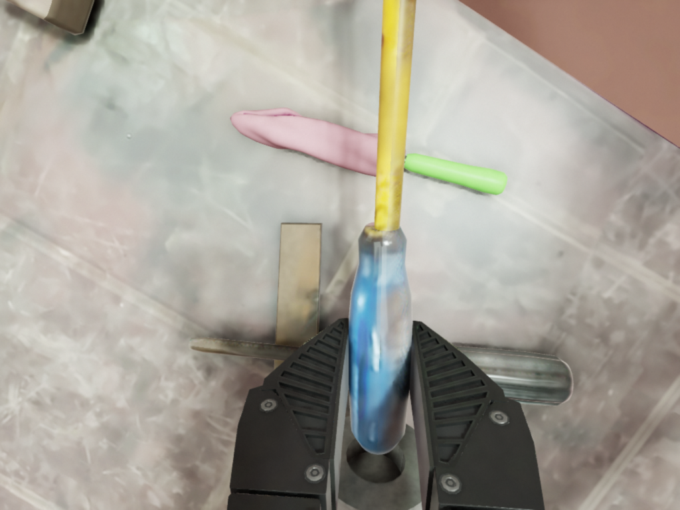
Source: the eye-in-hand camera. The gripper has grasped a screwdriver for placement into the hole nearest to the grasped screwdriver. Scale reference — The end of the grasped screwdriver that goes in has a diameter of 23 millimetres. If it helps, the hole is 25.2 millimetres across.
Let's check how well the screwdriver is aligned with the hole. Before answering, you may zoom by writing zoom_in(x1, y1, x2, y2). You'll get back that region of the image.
zoom_in(240, 260, 490, 510)
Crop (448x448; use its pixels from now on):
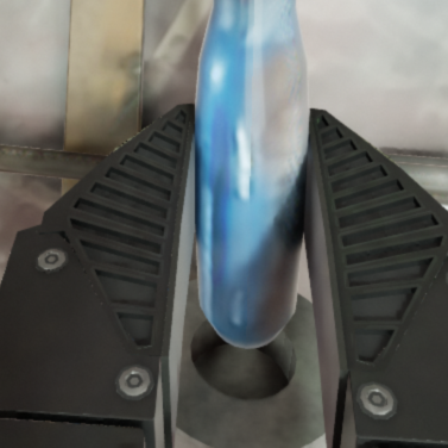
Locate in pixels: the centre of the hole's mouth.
(243, 352)
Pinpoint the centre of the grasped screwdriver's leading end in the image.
(246, 326)
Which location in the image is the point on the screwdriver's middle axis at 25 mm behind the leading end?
(249, 242)
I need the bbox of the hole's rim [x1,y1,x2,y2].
[190, 311, 296, 399]
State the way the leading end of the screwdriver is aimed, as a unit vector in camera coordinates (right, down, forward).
[0.01, 0.93, 0.36]
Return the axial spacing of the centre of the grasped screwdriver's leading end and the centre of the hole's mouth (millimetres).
5
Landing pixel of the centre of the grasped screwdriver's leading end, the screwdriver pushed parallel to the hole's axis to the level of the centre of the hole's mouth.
(244, 341)
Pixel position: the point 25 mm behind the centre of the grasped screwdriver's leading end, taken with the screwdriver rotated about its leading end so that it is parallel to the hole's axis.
(256, 243)
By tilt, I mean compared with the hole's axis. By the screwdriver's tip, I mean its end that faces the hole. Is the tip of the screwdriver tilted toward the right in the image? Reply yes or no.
yes
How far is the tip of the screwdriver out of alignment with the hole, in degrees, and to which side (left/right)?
4 degrees, right
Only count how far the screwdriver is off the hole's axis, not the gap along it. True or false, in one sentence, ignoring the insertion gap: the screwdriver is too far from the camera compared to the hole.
True, it is too far from the camera.
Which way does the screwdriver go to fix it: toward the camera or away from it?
Toward the camera, 3 mm.
